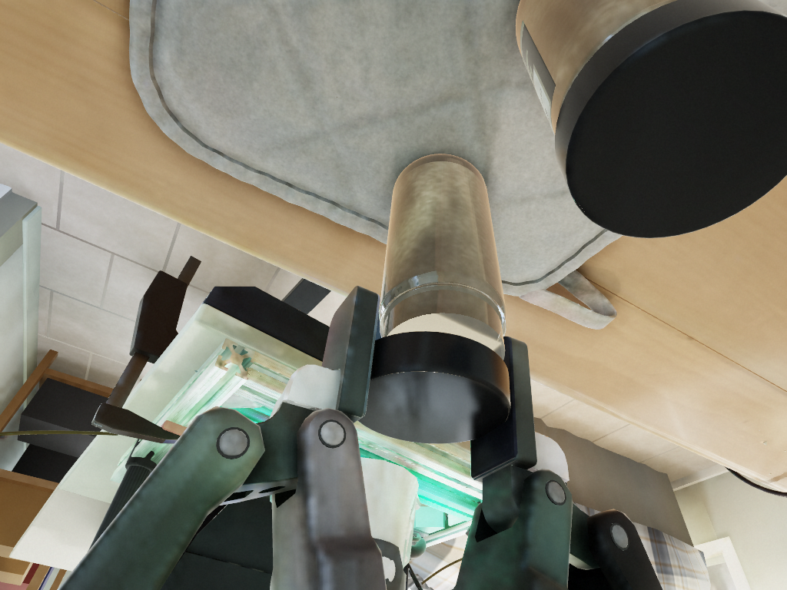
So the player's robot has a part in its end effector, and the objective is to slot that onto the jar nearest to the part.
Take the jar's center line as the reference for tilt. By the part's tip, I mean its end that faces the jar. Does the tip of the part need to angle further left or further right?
Further left
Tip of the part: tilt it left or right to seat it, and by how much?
Left by 2°
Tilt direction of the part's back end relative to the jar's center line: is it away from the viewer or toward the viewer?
away
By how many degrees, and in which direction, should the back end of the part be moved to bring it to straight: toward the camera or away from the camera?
6°, toward the camera
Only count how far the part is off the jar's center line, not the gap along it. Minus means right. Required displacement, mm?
-4.0 mm
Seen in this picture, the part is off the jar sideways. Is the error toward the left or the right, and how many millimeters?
Toward the left, 4.0 mm
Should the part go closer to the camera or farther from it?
Farther
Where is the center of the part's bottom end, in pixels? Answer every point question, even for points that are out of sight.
[428, 375]
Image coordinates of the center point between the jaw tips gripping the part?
[429, 329]
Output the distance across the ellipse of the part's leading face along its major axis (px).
157
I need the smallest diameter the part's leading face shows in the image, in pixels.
80
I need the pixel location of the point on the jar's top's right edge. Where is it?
[505, 355]
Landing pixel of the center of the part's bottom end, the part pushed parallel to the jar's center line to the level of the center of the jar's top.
[428, 353]
